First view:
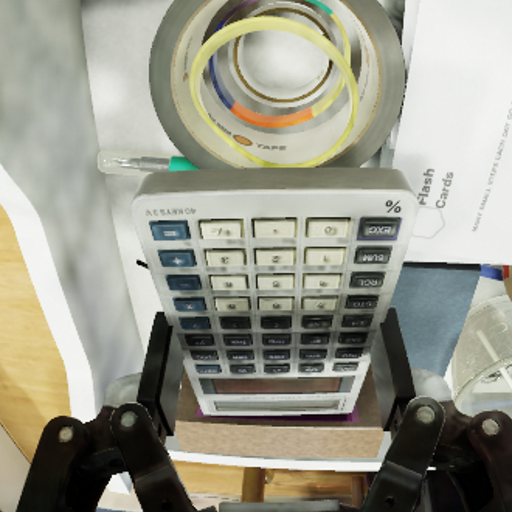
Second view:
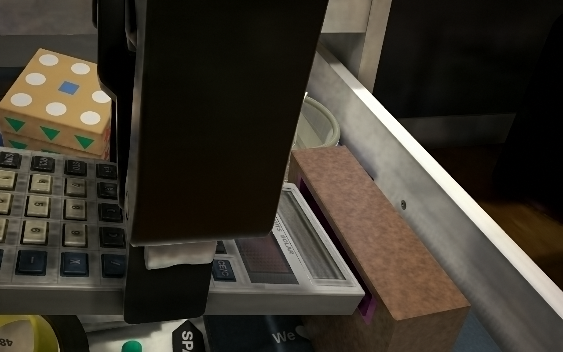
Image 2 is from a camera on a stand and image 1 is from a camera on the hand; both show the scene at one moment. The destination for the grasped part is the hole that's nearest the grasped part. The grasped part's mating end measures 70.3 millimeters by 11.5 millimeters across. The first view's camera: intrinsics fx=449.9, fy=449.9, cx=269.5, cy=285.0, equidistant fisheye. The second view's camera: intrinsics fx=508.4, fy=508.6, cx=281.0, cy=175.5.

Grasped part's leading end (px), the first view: (277, 404)
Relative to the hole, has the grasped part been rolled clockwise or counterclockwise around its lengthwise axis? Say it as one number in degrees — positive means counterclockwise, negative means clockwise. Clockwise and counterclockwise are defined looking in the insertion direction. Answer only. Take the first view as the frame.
3
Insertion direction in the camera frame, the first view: [0.01, 0.79, 0.61]
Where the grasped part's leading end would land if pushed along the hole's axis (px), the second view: (329, 240)
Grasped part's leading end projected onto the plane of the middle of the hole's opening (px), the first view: (277, 409)
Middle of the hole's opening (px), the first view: (277, 409)
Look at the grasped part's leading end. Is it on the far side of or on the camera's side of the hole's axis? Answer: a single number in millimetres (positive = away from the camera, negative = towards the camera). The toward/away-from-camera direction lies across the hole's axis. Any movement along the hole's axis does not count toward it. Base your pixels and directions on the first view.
0.2
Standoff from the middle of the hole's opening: 3.7 mm
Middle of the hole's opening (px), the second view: (329, 240)
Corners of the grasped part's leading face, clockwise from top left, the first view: (205, 394), (349, 392), (351, 413), (204, 415)
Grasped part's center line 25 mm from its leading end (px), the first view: (277, 382)
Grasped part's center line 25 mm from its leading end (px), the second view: (262, 237)
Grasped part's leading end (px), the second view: (320, 241)
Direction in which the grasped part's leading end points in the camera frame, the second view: [0.89, 0.12, 0.43]
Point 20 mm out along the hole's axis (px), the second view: (281, 247)
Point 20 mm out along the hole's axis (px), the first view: (277, 383)
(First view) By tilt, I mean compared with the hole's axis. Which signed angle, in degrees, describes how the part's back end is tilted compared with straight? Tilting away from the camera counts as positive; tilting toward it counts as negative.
-15°
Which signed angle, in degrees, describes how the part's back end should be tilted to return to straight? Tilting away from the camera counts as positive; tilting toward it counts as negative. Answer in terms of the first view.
+15°
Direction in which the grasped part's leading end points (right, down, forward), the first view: [0.02, 0.61, 0.79]
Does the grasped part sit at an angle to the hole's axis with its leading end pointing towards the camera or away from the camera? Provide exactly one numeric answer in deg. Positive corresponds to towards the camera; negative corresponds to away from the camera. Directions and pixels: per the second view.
-10
